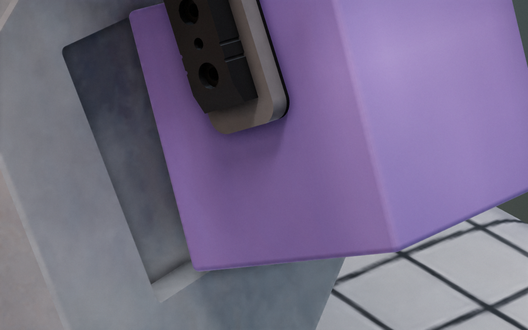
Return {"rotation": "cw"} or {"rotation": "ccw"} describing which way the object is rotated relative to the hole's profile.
{"rotation": "cw"}
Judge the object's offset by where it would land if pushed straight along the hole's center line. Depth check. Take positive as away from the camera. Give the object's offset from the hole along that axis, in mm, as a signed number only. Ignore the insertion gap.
+12
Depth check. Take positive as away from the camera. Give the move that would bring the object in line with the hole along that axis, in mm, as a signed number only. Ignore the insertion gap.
-12
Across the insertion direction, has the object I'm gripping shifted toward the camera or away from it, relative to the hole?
It has shifted away from the camera.
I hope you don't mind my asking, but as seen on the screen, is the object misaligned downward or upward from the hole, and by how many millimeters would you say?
Upward, 1 mm
